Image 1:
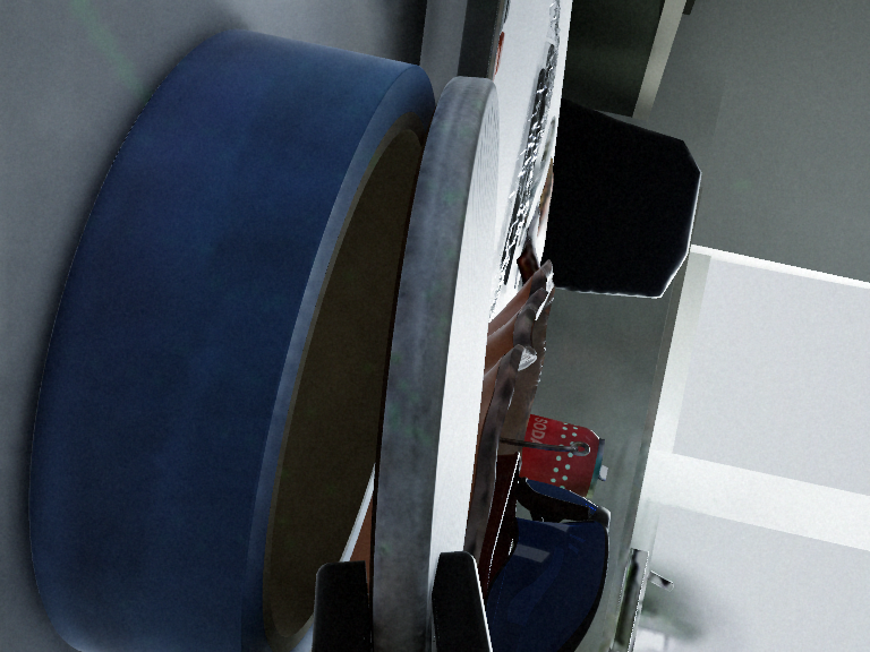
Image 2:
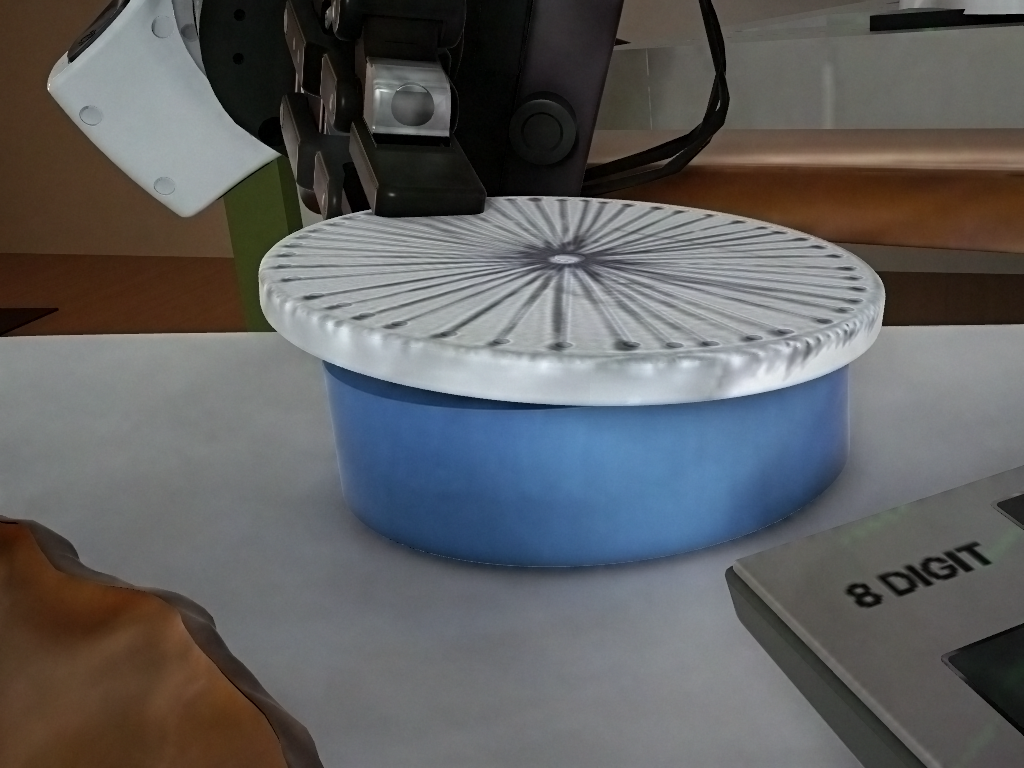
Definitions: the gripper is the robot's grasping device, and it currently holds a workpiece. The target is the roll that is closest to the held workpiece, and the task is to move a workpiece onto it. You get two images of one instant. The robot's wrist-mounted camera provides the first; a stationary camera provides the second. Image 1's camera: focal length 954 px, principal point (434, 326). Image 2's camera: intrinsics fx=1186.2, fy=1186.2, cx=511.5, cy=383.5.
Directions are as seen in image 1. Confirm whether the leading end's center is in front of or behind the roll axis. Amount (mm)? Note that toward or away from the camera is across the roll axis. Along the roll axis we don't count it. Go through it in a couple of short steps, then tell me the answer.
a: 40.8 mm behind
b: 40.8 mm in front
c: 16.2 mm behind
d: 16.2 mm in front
Image 1: leading end at (423, 386), roll at (360, 381)
Image 2: leading end at (567, 301), roll at (580, 320)
Let g be the gap along the axis, d the offset away from image 1's camera, and s the offset downward in image 1
s ≈ -1.7 mm
In image 1 it looks 10.7 mm out along the axis: 0.98 g + 0.18 d = 10.7
In image 2 it looks 3.3 mm out along the axis: 0.96 g - 0.26 d + 0.06 s = 3.3
Solving: g = 7.9 mm, d = 16.2 mm
Final answer: c
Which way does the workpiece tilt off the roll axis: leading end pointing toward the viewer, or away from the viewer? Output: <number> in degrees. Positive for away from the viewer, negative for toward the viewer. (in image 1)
0
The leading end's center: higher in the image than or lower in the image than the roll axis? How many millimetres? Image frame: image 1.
1.7 mm higher
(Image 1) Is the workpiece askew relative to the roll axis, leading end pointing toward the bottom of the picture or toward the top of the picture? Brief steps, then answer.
Leading end at (423, 386)
10 mm back along its center line: (482, 392)
If it were straight, that would be at (480, 400)
The difference has a component of 7.8 px toward the top of the picture
At about 5.91 px/mm, that's 7.8 / 5.91 = 1.3 mm
Its rear end leans asin(1.3 / 10) = 7° that way, so its leading end points toward the bottom of the picture
Final answer: down
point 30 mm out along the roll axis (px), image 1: (550, 428)
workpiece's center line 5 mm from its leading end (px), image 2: (569, 273)
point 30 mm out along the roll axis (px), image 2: (566, 158)
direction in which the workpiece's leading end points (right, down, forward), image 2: [-0.02, 0.93, 0.35]
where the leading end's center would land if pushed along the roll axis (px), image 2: (571, 345)
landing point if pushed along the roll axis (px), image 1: (378, 375)
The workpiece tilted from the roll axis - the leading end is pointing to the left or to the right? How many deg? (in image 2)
7° left
